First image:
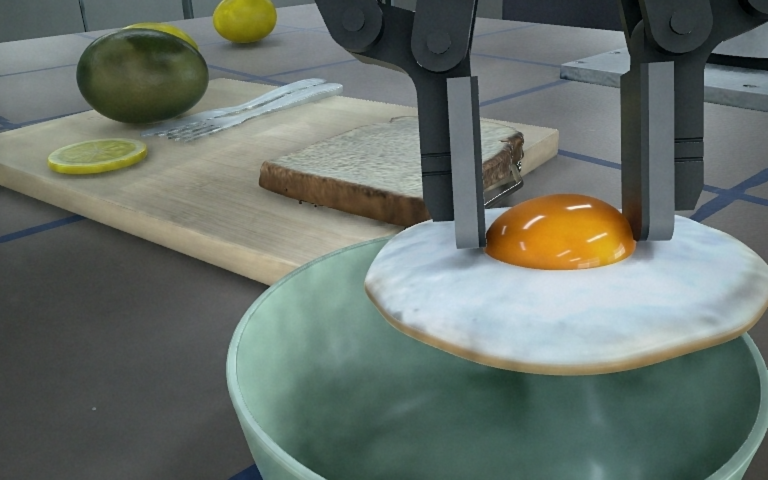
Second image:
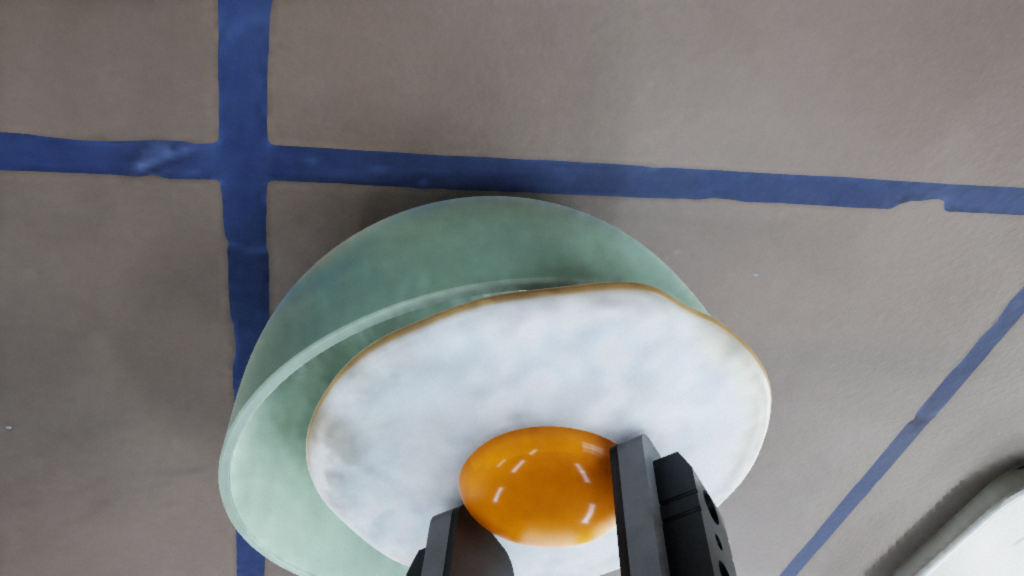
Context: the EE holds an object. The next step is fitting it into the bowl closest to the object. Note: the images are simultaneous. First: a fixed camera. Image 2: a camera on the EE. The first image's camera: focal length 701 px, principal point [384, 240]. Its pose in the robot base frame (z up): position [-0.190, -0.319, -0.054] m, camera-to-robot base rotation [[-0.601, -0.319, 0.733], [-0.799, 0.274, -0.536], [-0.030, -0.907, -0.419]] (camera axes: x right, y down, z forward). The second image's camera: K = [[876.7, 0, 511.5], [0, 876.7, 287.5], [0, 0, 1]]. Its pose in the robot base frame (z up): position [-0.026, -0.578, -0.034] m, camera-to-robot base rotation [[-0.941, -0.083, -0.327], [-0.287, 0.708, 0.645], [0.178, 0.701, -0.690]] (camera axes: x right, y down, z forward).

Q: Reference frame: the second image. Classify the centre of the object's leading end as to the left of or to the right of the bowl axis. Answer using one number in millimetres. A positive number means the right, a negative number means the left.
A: +11.9
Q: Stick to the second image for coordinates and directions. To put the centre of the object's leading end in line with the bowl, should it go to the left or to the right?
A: left
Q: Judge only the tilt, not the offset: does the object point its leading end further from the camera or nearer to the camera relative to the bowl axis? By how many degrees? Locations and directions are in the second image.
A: 4 deg further
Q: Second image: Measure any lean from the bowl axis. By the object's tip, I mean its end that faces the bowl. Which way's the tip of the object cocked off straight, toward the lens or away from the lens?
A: Away
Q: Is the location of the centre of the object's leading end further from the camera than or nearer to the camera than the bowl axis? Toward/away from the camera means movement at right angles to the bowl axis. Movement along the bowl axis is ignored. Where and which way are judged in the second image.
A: nearer
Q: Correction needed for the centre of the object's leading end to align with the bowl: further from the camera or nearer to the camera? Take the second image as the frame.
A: further
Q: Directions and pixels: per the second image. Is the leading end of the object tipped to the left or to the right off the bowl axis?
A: right
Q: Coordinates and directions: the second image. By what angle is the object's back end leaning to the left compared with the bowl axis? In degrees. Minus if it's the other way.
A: +5
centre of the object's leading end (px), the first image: [559, 278]
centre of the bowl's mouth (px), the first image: [485, 331]
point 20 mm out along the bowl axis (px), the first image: [488, 254]
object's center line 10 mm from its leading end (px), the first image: [560, 239]
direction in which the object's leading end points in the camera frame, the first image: [0.08, 0.94, 0.33]
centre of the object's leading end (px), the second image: [547, 447]
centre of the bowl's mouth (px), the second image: [496, 470]
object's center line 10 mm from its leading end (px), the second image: [553, 488]
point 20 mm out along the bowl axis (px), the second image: [512, 551]
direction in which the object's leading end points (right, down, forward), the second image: [-0.08, -0.67, 0.73]
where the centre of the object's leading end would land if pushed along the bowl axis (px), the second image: [539, 414]
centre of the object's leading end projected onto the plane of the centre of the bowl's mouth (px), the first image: [557, 308]
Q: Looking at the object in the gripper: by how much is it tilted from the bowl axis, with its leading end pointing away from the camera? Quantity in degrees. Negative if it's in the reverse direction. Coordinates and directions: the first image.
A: -5
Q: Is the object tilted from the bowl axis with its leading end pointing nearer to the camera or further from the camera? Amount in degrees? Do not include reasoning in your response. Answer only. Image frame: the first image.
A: 5 deg nearer
